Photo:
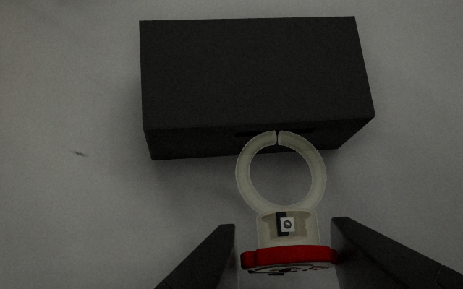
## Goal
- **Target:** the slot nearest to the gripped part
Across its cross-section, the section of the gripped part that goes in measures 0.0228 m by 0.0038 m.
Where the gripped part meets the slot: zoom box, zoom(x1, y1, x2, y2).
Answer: zoom(180, 39, 430, 289)
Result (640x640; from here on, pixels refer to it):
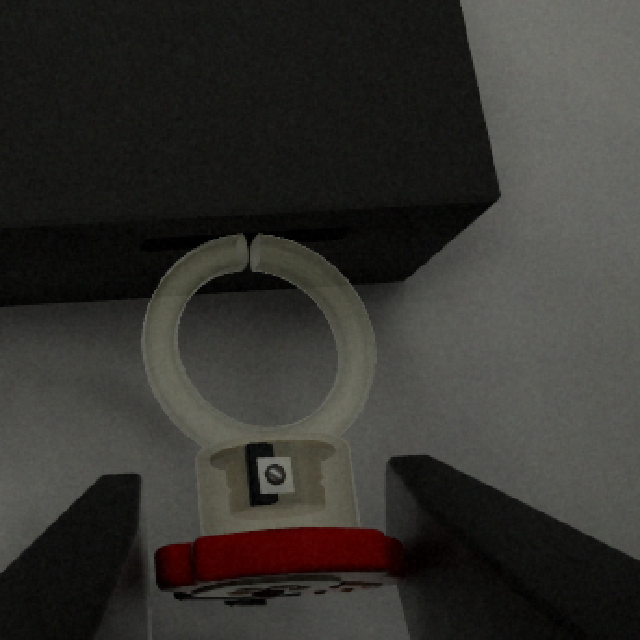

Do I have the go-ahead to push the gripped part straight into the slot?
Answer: No. Tilt the gripped part's back end 4 deg further from the camera, pivoting on its leading end. Roll it 3 deg anticlockwise, as seen from its back end. Shift the gripped part 10 mm further from the camera. Then guide it straight in.

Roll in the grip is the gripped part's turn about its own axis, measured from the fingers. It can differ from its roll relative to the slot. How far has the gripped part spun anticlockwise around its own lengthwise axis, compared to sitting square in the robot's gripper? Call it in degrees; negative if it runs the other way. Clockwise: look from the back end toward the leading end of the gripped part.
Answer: -12

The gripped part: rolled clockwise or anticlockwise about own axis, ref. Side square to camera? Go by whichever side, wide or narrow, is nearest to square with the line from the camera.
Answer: Clockwise

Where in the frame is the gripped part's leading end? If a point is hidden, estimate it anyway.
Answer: [247, 238]

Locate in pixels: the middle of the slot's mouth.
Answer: [247, 239]

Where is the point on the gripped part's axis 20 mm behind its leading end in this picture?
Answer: [269, 433]

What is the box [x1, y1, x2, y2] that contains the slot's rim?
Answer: [139, 226, 355, 251]

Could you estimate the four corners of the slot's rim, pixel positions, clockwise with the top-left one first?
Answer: [144, 238], [355, 226], [344, 240], [139, 251]

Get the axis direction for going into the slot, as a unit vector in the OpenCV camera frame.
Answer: [-0.09, -0.95, 0.30]

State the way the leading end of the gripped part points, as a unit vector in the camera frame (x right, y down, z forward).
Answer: [-0.07, -0.93, 0.36]

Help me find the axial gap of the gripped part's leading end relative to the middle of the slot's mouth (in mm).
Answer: 3

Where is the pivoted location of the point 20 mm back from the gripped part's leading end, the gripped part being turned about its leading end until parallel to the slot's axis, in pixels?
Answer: [273, 435]

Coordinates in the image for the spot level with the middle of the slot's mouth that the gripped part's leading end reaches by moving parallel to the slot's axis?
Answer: [243, 209]
